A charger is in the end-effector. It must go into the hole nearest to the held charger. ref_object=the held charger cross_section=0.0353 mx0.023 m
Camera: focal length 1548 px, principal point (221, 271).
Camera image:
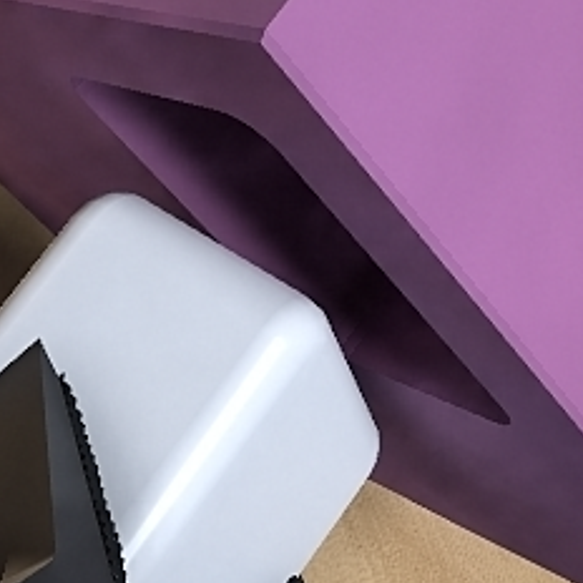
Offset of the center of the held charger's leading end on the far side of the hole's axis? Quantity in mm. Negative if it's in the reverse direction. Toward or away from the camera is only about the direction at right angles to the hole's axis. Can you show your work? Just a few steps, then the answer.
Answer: Leading end at (263, 310), hole at (292, 254)
Gap along the axis ≈ 1.9 mm
Pushed straight in, it lands at (276, 293)
Its miss has a component of 40.4 px away from the camera
Scale that way ≈ 2.83 px/mm
Offset = 40.4 / 2.83 = 14.3 mm
=> +14.3

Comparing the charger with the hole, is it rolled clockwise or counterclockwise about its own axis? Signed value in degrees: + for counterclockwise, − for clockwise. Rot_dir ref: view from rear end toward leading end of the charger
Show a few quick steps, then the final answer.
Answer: Across its leading end, its midline runs from (168, 252) to (366, 373)
Matched to the hole, that would run from (194, 282) to (342, 342)
So it's rolled about 29° clockwise
=> -29

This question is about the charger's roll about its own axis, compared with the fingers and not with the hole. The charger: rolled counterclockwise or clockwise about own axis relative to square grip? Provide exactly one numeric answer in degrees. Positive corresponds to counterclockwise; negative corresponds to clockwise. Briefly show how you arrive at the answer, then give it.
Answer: Across its leading end, its midline runs from (168, 252) to (366, 373)
Square in the fingers, that would run from (190, 278) to (347, 347)
So it's rolled about 25° clockwise
=> -25

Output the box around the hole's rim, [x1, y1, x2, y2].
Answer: [55, 71, 526, 435]

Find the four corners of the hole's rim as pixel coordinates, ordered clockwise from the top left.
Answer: (55, 71), (250, 117), (526, 435), (321, 349)

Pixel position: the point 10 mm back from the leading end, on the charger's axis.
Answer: (194, 404)

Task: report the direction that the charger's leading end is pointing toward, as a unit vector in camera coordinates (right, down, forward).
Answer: [0.59, -0.78, 0.21]

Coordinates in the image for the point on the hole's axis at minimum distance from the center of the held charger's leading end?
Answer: (277, 273)
